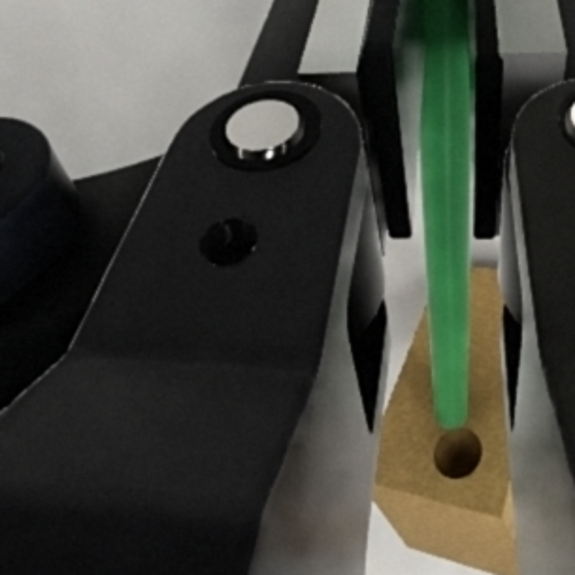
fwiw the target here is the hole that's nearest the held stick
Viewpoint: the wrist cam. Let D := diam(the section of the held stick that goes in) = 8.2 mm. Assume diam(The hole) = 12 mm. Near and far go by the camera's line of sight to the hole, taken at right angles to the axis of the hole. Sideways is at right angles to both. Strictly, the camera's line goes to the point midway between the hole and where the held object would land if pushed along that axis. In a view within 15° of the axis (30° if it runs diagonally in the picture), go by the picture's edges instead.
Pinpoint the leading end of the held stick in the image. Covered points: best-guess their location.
(450, 412)

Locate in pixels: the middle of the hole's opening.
(457, 452)

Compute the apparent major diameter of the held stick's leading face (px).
34

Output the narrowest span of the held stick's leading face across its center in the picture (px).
33

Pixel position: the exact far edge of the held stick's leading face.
(443, 397)

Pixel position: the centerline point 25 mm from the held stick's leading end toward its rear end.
(450, 361)

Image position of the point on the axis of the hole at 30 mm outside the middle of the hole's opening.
(420, 383)

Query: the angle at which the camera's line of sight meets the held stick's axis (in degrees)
24

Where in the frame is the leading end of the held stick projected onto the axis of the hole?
(452, 443)

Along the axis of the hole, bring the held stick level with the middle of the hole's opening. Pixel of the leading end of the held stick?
(455, 422)

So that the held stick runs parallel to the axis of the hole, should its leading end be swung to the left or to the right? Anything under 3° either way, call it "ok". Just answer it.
right

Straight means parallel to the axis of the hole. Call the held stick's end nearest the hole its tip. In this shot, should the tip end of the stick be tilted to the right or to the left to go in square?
It should be tilted to the right.

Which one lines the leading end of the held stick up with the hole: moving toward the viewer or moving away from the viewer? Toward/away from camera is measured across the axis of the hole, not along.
toward

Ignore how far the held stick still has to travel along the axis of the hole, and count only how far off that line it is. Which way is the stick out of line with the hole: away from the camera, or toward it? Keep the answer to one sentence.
It is out of line away from the camera.

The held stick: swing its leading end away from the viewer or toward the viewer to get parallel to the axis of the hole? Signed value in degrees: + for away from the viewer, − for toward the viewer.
-12

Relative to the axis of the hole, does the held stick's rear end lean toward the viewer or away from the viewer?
toward

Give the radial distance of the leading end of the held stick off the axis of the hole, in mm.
7.5
